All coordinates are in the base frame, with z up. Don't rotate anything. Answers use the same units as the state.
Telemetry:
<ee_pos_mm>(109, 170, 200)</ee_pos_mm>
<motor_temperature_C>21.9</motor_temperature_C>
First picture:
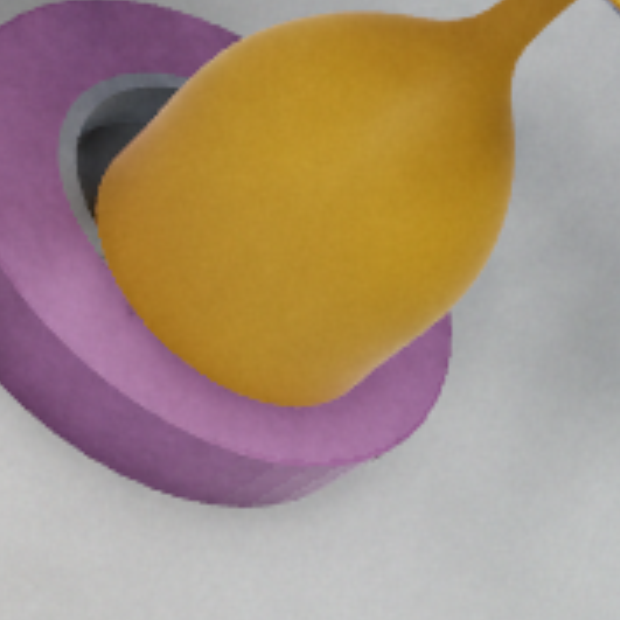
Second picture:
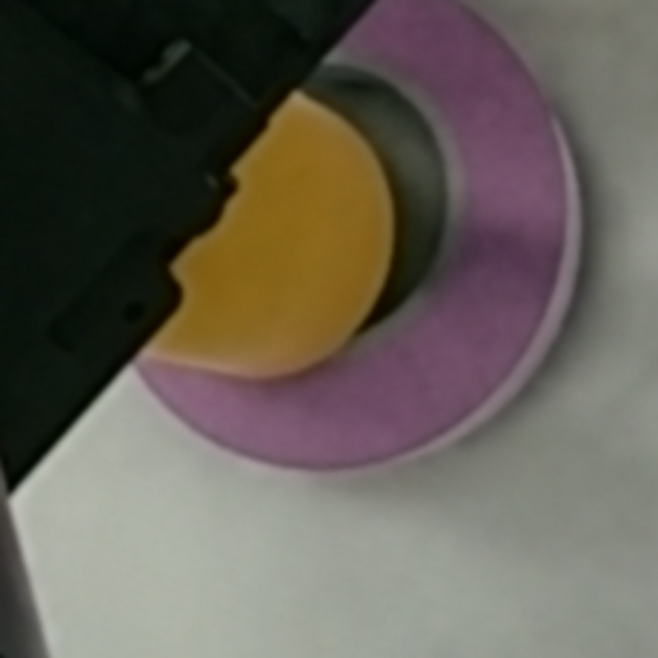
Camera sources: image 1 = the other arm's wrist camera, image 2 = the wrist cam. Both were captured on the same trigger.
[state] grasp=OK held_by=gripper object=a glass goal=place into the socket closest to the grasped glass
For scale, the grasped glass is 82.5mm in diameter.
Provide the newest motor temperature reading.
21.9 C
